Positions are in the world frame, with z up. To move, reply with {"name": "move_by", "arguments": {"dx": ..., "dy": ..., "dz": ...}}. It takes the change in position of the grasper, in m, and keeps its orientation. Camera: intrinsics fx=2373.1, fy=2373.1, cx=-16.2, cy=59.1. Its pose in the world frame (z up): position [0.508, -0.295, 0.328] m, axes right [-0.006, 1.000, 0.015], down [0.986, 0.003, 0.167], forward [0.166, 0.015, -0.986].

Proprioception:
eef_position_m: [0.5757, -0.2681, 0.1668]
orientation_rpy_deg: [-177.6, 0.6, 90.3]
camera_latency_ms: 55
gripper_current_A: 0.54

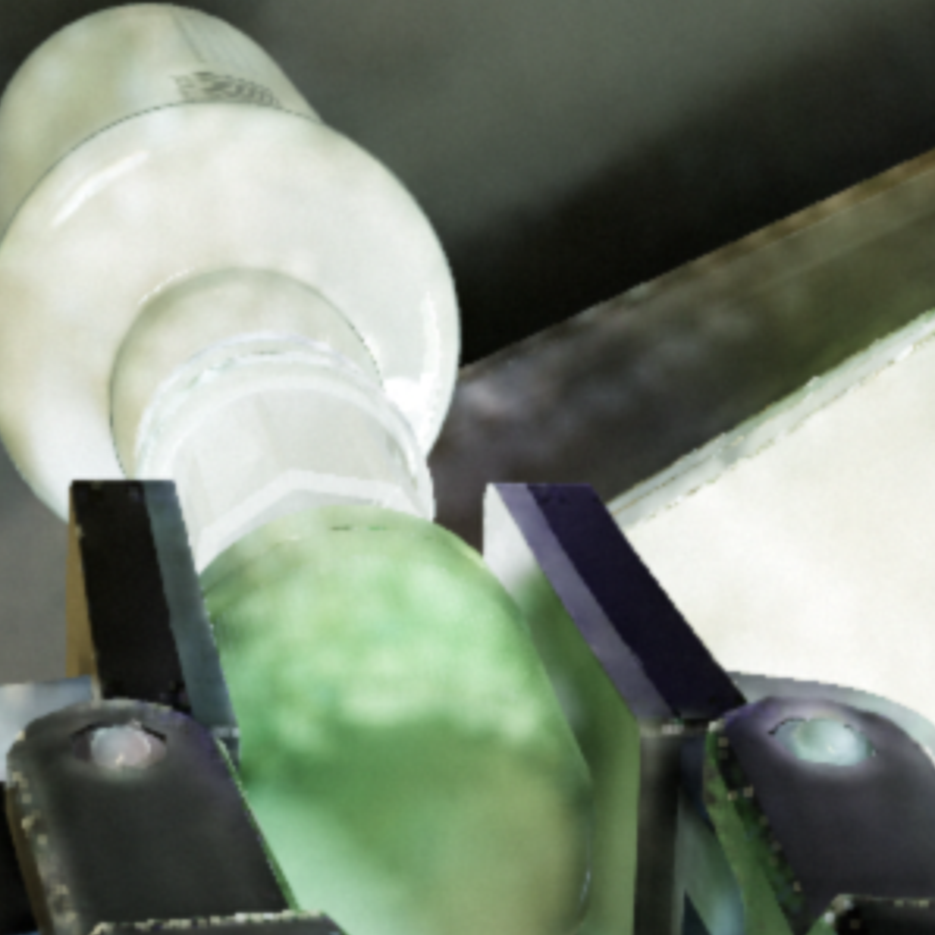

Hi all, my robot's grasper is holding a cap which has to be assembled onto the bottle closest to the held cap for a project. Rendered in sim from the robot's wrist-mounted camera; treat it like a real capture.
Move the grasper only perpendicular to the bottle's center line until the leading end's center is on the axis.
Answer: {"name": "move_by", "arguments": {"dx": -0.0002, "dy": 0.0003, "dz": 0.0000}}
